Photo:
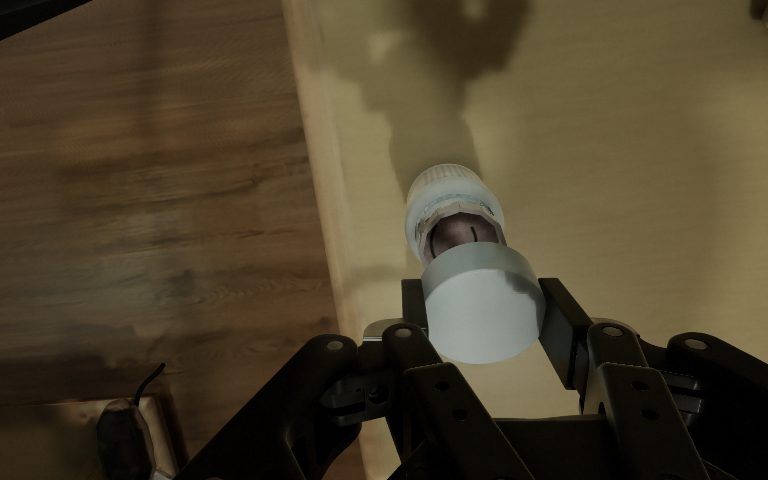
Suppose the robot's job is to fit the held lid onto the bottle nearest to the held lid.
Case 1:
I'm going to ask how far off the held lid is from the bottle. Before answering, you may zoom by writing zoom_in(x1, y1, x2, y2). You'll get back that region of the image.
zoom_in(350, 180, 570, 400)
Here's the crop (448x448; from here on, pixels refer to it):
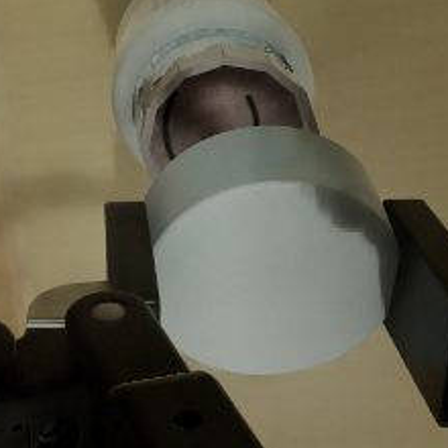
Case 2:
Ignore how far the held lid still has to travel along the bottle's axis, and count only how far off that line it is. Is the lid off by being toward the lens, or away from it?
Away from the lens, 7 mm.
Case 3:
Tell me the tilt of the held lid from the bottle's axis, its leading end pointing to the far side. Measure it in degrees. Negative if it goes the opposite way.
-15
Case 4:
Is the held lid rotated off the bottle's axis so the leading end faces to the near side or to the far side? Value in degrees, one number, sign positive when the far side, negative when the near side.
-15
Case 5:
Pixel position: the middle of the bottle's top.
[229, 142]
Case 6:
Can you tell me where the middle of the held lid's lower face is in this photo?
[257, 225]
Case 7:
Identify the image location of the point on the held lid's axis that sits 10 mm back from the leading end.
[265, 260]
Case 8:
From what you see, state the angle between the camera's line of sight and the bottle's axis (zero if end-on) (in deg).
19°
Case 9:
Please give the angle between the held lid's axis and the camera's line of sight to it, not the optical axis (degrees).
39°
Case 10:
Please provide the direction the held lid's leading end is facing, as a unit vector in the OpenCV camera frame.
[0.04, -0.53, 0.85]
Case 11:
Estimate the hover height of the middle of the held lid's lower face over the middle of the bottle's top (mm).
30 mm
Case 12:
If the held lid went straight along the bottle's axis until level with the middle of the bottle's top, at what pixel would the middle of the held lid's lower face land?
[240, 170]
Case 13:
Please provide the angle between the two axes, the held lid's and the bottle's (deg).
15°
